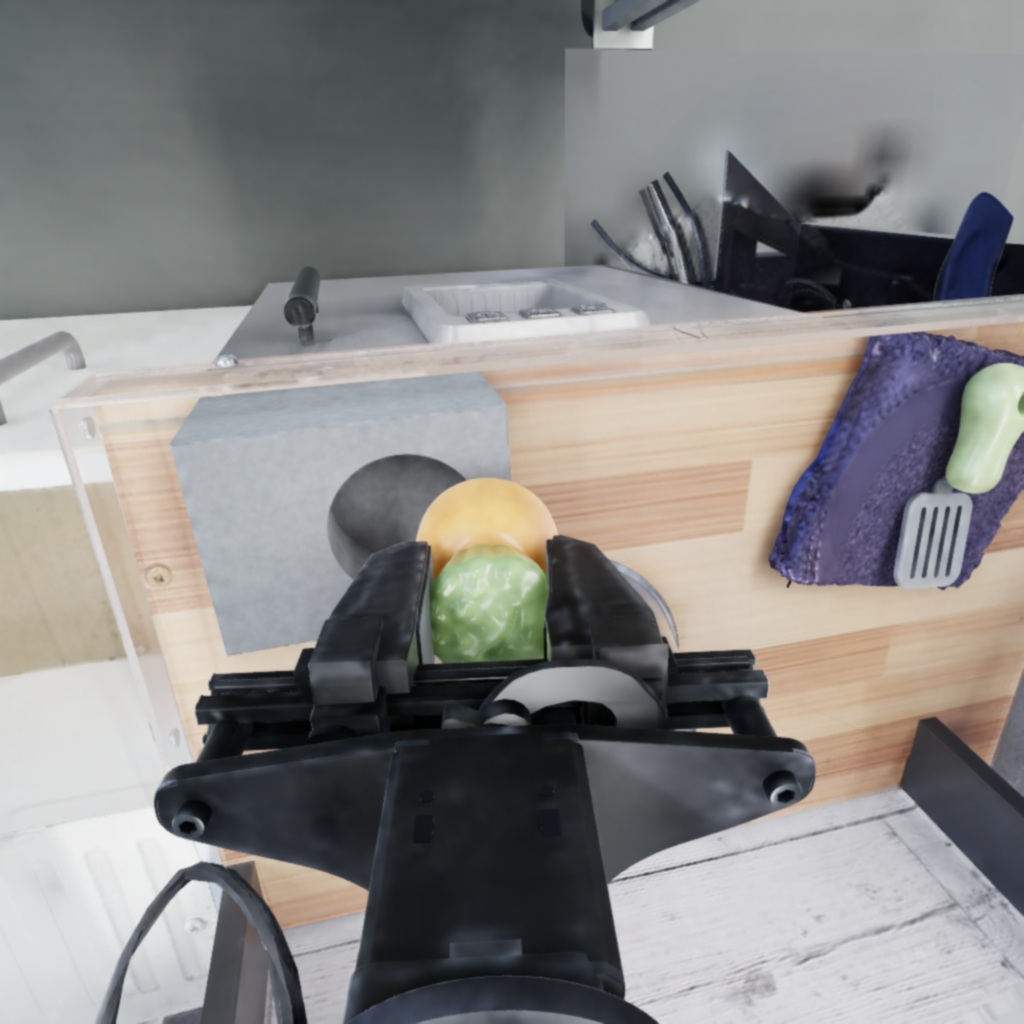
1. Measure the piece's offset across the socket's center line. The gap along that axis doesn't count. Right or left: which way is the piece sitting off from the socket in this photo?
right
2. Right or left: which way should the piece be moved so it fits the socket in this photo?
left
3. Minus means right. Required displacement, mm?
20.0 mm
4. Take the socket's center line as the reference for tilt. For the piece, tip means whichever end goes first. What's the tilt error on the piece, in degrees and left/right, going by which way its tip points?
10.5° right
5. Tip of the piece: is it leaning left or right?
Right.
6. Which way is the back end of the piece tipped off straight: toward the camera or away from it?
The back end is tipped toward the camera.
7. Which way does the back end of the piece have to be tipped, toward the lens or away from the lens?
Away from the lens
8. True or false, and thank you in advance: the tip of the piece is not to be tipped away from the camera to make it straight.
True
